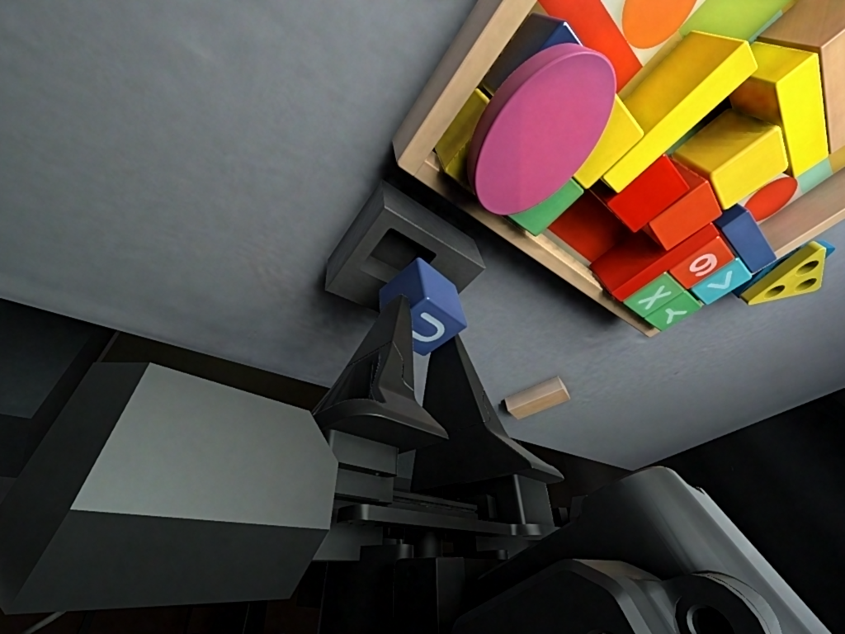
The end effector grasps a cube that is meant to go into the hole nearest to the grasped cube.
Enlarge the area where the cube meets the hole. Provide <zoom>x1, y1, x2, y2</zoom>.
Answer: <zoom>290, 200, 480, 390</zoom>
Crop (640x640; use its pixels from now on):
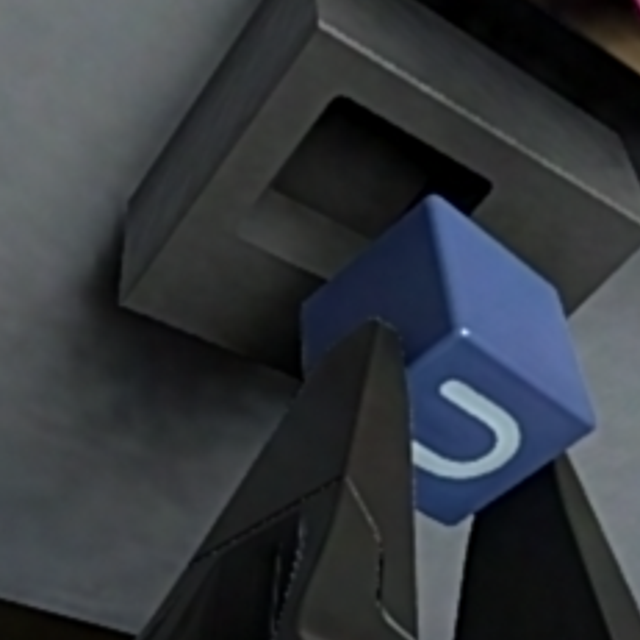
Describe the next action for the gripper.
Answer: Twist the cube 9 degrees anticlockwise, as seen from its rear end. Move the cube 0.77 cm to the left and 0.86 cm nearer to the camera. Then slide it straight in.
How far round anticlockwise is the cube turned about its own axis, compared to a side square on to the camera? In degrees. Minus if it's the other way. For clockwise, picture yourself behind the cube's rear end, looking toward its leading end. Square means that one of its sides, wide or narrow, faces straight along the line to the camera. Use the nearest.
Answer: 35
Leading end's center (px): (429, 298)
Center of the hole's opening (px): (364, 209)
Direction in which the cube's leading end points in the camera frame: [-0.14, -0.71, 0.69]
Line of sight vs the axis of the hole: 37 degrees
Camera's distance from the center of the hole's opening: 18.0 cm
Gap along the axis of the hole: 1.32 cm
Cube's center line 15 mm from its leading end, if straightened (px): (441, 366)
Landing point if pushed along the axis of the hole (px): (419, 244)
